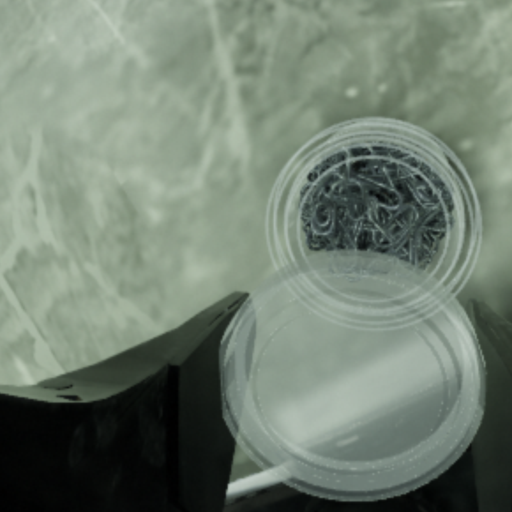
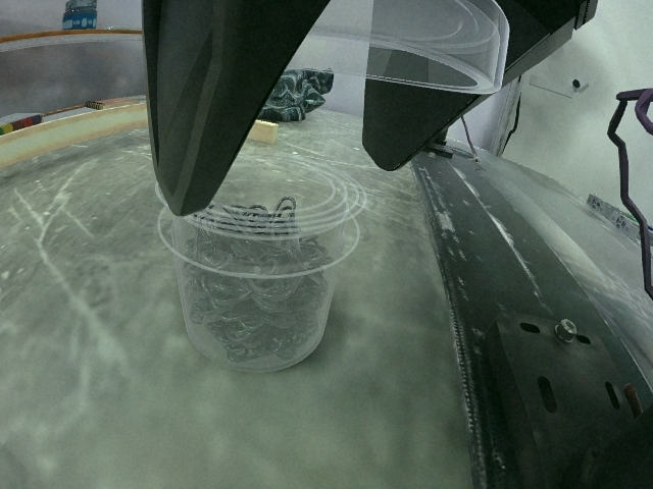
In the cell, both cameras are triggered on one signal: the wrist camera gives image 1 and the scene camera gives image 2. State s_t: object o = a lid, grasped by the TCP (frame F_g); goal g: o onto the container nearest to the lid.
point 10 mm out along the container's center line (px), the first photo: [370, 243]
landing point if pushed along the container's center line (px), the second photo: [318, 212]
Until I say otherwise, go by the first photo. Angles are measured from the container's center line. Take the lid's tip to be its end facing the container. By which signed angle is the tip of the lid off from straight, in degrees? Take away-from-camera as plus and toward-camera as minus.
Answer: +4°
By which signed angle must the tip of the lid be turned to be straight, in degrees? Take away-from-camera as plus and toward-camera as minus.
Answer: -4°
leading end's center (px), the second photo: [345, 63]
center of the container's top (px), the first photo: [372, 232]
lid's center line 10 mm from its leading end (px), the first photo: [349, 392]
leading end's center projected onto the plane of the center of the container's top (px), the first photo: [362, 313]
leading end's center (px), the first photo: [352, 372]
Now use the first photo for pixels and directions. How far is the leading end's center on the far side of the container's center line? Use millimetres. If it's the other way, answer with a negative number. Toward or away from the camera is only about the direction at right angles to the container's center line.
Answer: 24.0
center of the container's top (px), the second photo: [262, 177]
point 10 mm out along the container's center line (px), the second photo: [265, 143]
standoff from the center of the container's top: 32.9 mm
